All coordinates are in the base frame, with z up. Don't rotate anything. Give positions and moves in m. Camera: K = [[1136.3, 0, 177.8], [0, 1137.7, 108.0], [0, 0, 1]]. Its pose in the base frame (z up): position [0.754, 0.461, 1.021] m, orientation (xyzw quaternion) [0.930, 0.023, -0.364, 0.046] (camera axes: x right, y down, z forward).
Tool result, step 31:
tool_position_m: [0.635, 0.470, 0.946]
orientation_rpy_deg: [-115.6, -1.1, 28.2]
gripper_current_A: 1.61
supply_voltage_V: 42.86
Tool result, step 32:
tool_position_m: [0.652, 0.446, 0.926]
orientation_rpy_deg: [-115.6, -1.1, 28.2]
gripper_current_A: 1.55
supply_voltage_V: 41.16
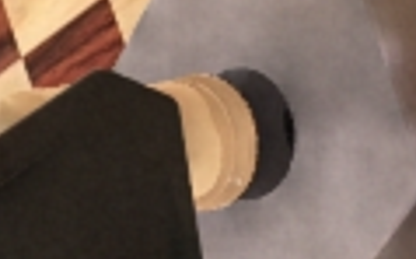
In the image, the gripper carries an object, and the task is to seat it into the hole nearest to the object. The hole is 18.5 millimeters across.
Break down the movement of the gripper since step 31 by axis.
[0.017, -0.024, -0.020]
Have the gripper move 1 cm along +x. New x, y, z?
[0.662, 0.446, 0.926]
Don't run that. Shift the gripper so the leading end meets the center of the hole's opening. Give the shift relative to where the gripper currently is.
[-0.002, 0.000, -0.009]
